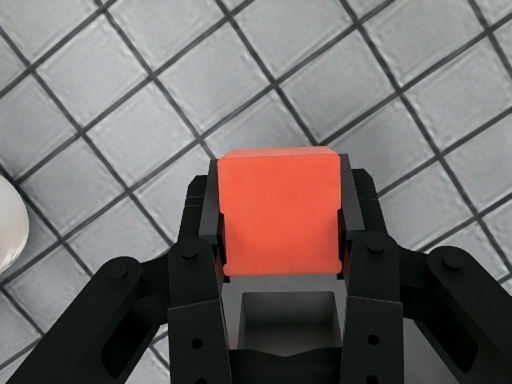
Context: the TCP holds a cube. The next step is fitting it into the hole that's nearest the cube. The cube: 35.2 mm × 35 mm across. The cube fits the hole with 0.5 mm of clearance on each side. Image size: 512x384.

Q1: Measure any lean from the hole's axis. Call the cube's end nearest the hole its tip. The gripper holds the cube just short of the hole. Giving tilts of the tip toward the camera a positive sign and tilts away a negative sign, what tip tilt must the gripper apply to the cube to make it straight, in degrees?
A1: -19.9°
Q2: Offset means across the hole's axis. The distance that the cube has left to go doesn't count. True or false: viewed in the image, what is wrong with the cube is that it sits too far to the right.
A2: False
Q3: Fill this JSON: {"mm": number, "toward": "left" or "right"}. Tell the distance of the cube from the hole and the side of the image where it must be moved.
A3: {"mm": 1.7, "toward": "right"}
